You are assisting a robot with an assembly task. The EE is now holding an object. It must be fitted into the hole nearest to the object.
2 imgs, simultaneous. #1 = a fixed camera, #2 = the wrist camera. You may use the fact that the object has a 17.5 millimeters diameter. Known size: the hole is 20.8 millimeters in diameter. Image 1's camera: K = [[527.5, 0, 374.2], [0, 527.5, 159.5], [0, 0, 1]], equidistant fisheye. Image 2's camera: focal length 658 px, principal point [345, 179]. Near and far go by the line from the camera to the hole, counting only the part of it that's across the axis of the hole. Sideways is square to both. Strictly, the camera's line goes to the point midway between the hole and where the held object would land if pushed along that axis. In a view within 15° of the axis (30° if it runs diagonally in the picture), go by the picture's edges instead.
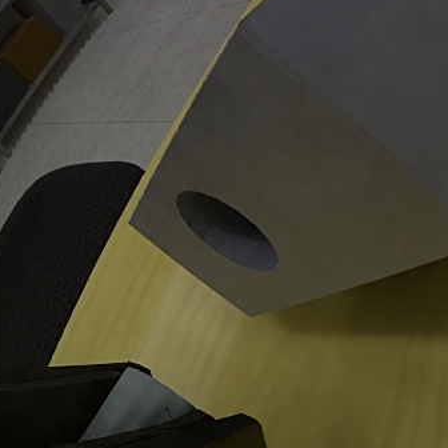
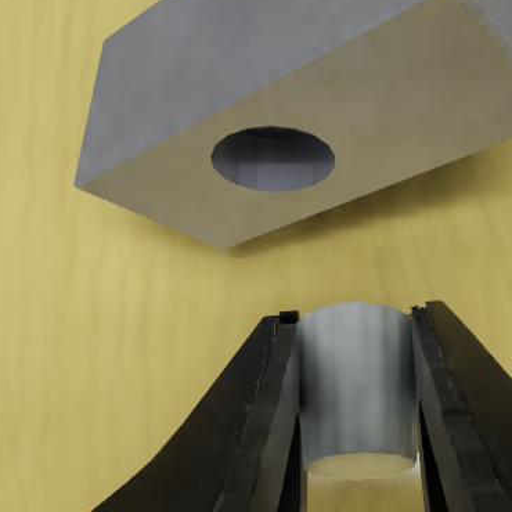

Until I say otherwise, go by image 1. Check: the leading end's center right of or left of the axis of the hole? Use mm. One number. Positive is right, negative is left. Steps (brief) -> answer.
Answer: Leading end at [180, 406], hole at [225, 233]
Gap along the axis ≈ 28.9 mm
Pushed straight in, it lands at [281, 244]
Its miss has a component of 52.2 px right
Scale that way ≈ 6.2 px/mm
Offset = 52.2 / 6.2 = 8.4 mm
Final answer: 8.4
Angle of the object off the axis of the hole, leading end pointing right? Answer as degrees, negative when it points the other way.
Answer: 4
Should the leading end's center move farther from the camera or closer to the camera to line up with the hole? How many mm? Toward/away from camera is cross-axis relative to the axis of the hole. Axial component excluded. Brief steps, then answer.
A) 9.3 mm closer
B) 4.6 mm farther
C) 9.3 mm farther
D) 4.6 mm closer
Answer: Image 1: leading end at [180, 406], hole at [225, 233]
Image 2: leading end at [354, 326], hole at [273, 161]
Let g be the gap along the axis, d the offset away from image 1's camera, and s the offset to the right in image 1
s ≈ 8.4 mm
In image 1 it looks 23.3 mm out along the axis: 0.93 g + 0.37 d - 0.02 s = 23.3
In image 2 it looks 12.3 mm across the axis (right is positive): -0.61 d + 0.79 s = 12.3
Solving: g = 28.9 mm, d = -9.3 mm
Final answer: C
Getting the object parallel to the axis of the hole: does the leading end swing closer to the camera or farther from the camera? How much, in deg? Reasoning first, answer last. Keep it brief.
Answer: If it were straight, the object would be seen about 87° from end-on
It's seen about 82° from end-on
Its back end leans 87 - 82 = 5° closer to the camera, so its leading end points farther from the camera
Final answer: 5° closer
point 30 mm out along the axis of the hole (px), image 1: [125, 381]
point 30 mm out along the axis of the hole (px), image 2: [268, 337]
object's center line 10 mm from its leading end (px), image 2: [356, 395]
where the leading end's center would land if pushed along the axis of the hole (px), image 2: [348, 157]
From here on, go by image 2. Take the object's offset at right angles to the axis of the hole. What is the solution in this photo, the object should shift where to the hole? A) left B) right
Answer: A
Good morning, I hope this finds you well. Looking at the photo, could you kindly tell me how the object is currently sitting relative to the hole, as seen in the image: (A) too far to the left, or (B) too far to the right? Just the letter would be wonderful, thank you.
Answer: B
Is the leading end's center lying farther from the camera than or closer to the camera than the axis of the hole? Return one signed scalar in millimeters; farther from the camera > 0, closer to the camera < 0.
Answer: -1.4
